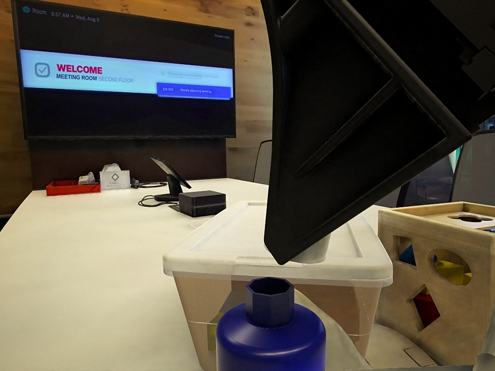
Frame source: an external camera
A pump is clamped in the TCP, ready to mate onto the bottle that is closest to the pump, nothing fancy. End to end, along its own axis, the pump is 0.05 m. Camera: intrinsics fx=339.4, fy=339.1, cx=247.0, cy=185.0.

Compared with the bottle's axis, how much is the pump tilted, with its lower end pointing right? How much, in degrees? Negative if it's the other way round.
-10.7
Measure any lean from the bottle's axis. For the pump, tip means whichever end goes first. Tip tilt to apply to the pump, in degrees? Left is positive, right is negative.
-10.7°
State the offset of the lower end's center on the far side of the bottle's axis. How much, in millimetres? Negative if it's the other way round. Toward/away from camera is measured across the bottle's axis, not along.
-2
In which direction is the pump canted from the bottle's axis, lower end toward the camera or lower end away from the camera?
away
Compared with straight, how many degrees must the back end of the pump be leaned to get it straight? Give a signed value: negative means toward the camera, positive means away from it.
+3.3°
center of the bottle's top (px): (269, 285)
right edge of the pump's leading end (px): (326, 256)
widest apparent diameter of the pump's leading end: 64 px
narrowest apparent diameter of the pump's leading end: 22 px
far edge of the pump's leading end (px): (293, 239)
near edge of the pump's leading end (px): (295, 262)
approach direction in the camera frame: [0.02, 0.99, 0.11]
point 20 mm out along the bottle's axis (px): (269, 243)
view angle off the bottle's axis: 67.0 deg
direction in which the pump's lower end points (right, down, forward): [-0.16, 0.97, 0.18]
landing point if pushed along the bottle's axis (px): (294, 288)
